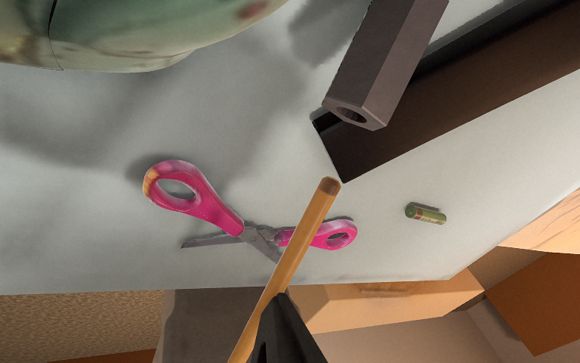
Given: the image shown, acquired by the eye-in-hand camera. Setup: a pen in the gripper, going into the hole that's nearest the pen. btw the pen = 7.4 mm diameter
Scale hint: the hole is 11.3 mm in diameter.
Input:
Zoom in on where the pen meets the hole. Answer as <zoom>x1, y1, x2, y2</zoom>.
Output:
<zoom>240, 50, 470, 280</zoom>
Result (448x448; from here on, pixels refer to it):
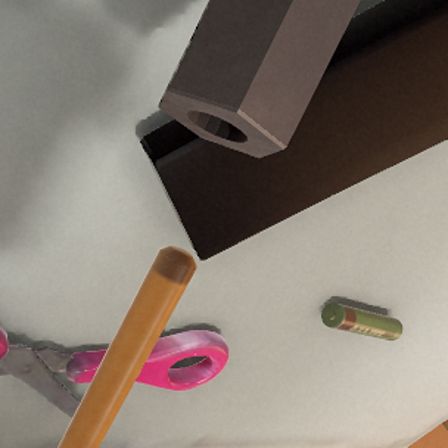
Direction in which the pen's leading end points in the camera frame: [0.40, -0.86, -0.31]
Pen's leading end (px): [181, 251]
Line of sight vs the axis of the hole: 75.3°
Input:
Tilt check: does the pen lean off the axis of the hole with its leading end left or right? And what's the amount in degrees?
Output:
Right, 0.9°
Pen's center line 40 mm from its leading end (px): [91, 422]
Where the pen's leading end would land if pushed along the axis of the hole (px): [237, 139]
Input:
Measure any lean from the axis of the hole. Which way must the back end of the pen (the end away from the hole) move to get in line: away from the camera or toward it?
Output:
Toward it
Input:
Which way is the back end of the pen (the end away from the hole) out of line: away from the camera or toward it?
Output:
Away from the camera
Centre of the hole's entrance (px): [217, 127]
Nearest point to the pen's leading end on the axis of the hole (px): [160, 241]
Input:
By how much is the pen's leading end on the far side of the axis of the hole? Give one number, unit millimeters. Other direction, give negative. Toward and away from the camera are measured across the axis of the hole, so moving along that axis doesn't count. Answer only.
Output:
2.0
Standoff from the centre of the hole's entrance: 22.0 mm
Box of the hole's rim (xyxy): [187, 110, 247, 142]
